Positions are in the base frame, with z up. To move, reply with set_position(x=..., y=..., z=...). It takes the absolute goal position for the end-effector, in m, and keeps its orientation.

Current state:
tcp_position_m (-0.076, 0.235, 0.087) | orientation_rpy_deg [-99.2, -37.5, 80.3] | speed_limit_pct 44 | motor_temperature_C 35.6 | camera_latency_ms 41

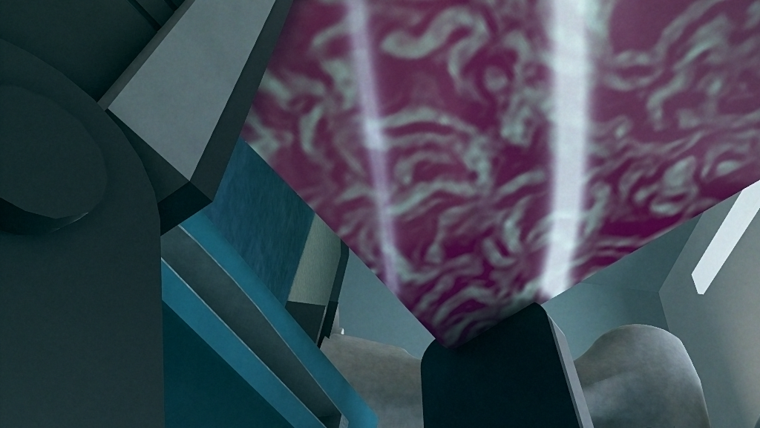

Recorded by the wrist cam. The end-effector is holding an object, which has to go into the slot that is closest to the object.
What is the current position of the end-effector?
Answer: (-0.076, 0.235, 0.087)
